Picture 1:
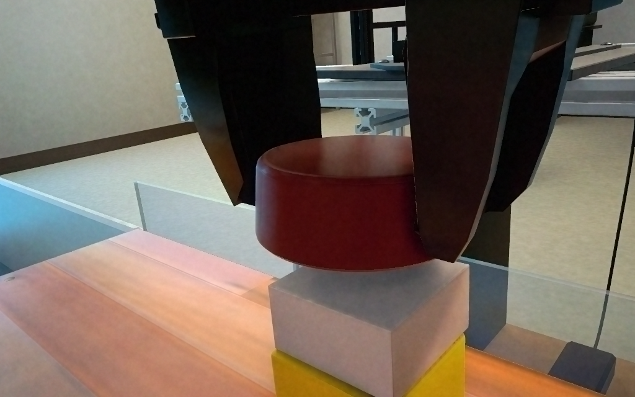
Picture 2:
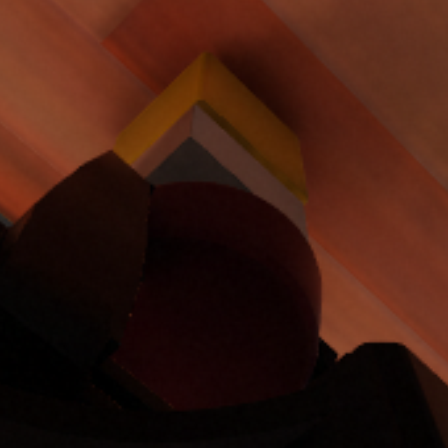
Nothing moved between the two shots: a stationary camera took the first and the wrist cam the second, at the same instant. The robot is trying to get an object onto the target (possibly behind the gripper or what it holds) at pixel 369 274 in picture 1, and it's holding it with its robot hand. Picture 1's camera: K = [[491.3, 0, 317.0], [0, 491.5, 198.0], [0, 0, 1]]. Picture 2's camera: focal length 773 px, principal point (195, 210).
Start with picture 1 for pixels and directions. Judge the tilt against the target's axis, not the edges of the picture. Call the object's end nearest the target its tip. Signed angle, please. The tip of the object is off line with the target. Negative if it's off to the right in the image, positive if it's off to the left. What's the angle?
3°
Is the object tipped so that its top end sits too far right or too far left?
right
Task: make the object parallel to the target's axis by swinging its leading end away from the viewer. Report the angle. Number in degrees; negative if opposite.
1
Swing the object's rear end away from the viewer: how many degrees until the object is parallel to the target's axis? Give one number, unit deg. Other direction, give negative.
-1
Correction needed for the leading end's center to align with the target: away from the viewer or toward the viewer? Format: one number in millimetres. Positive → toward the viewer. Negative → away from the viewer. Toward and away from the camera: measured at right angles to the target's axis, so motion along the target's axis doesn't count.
3.1
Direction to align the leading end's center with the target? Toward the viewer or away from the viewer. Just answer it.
Toward
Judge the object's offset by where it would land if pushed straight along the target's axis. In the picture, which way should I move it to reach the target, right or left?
right
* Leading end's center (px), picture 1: (357, 230)
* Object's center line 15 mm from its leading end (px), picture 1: (357, 156)
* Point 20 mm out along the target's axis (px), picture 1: (364, 177)
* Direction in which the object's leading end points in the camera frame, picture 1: [0.03, 0.96, 0.29]
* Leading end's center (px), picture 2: (198, 285)
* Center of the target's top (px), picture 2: (192, 242)
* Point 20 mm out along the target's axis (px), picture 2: (185, 311)
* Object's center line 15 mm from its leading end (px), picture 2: (189, 342)
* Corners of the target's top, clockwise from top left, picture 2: (75, 242), (190, 133), (311, 243), (194, 337)
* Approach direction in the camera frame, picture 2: [0.05, -0.49, 0.87]
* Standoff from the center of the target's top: 8.3 mm
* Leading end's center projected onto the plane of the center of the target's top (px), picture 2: (200, 259)
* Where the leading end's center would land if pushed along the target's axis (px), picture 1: (360, 268)
